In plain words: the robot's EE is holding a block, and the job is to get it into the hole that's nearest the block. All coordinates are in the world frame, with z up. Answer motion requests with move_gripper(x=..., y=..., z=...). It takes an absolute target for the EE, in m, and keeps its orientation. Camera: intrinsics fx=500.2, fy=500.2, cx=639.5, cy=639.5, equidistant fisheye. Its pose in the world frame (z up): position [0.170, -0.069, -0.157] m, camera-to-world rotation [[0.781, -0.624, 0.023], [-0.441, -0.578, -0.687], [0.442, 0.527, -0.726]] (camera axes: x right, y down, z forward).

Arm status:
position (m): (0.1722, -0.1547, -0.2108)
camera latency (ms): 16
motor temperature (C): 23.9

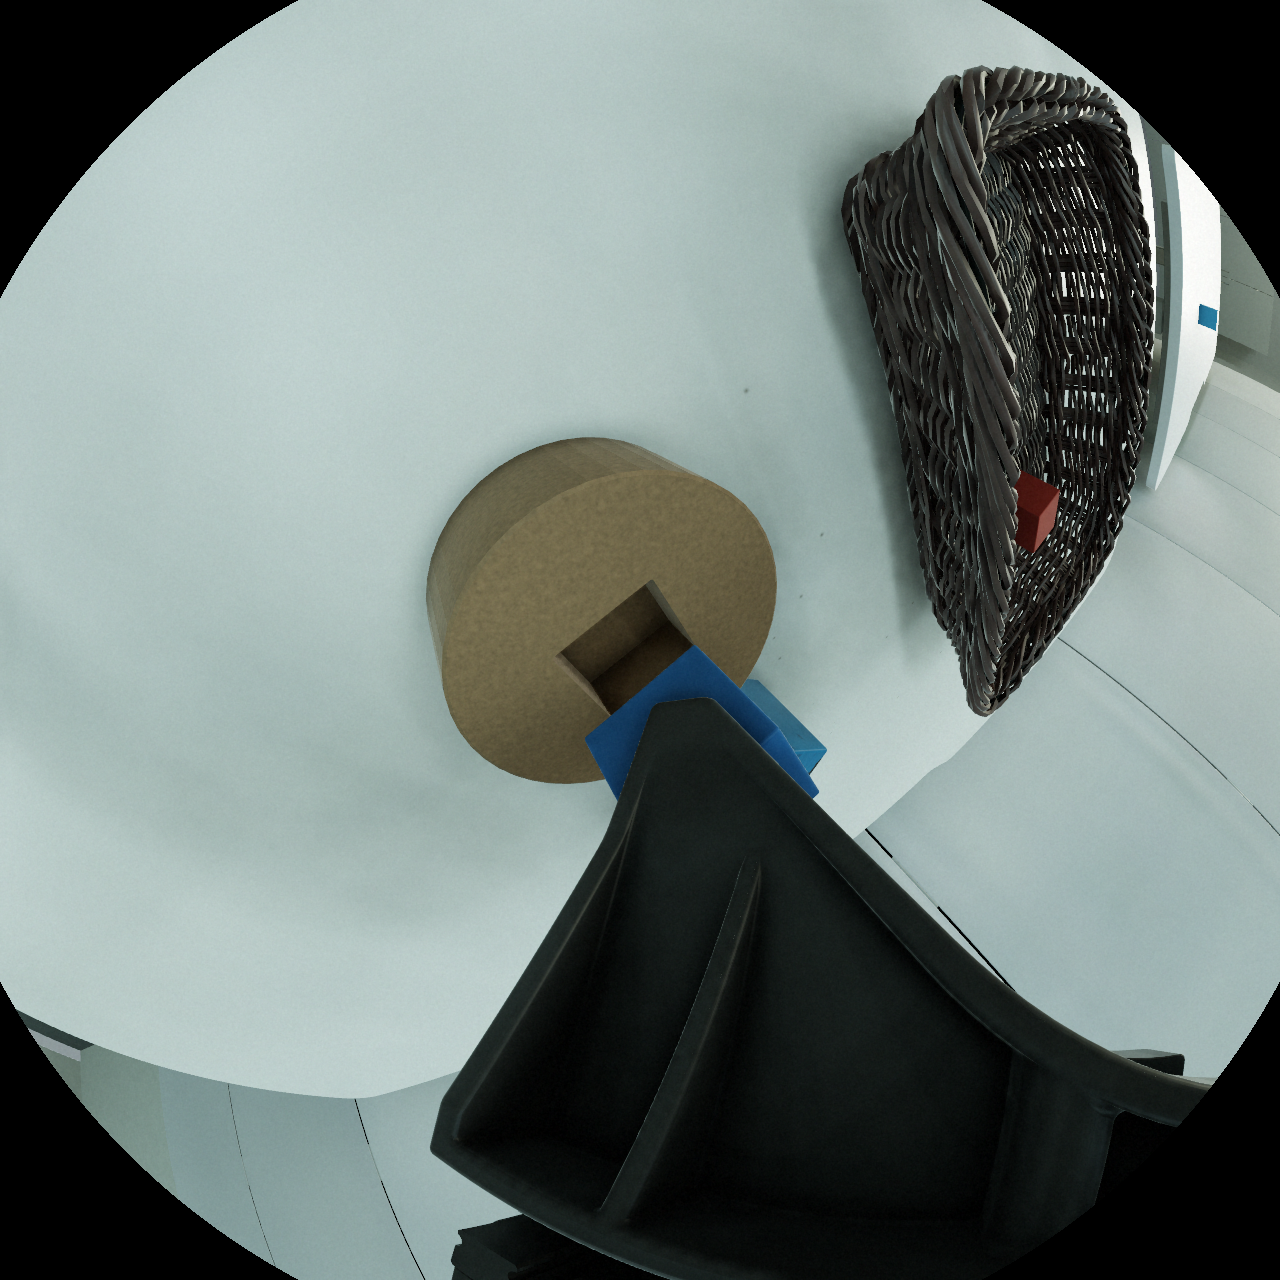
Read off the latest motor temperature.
23.9 C
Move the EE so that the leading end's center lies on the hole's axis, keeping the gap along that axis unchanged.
move_gripper(x=0.1748, y=-0.1557, z=-0.2108)
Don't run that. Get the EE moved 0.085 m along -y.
move_gripper(x=0.1722, y=-0.2397, z=-0.2108)
